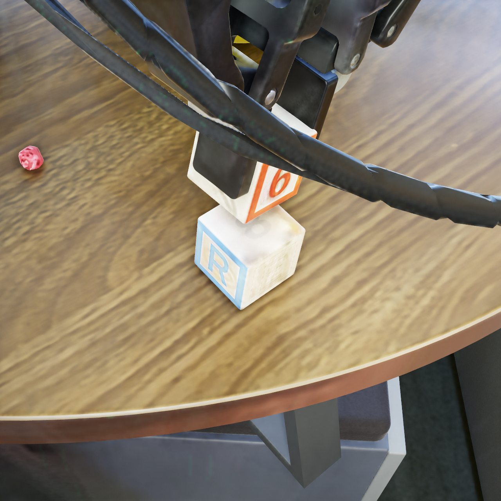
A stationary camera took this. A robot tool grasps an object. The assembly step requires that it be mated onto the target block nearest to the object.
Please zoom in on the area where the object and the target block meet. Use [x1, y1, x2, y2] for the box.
[140, 60, 390, 310]
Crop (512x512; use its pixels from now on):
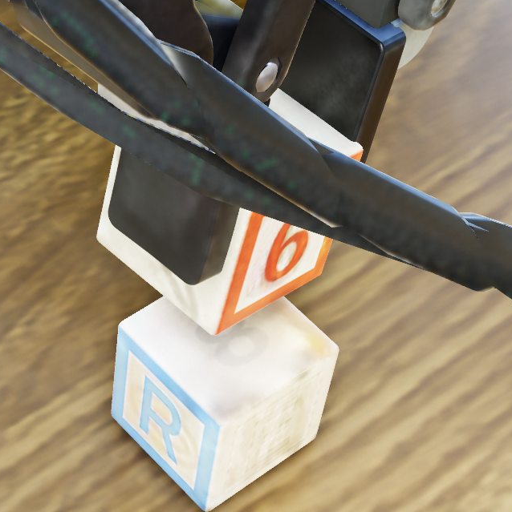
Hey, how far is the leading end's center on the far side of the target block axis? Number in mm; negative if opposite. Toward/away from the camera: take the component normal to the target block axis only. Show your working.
Leading end at (209, 258), target block at (229, 334)
Gap along the axis ≈ 6.5 mm
Pushed straight on, it lands at (206, 282)
Its miss has a component of 48.7 px farther from the camera
Scale that way ≈ 4.28 px/mm
Offset = 48.7 / 4.28 = 11.4 mm
=> 11.4
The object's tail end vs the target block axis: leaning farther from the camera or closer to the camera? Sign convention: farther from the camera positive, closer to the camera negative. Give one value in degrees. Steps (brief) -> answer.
If it were straight, the object would be seen about 41° from end-on
It's seen about 51° from end-on
Its tail end leans 51 - 41 = 10° farther from the camera, so its leading end points closer to the camera
=> 10
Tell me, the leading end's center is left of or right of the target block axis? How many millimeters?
5.4 mm left
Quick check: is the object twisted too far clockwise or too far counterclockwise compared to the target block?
counterclockwise
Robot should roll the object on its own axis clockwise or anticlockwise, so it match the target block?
clockwise
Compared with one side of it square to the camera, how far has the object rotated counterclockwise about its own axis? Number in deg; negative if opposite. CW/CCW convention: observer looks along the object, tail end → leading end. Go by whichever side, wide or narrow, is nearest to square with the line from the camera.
-34
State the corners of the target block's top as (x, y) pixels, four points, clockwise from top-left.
(115, 322), (236, 248), (343, 346), (222, 427)
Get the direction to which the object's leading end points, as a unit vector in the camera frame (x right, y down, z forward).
[-0.21, 0.70, 0.69]
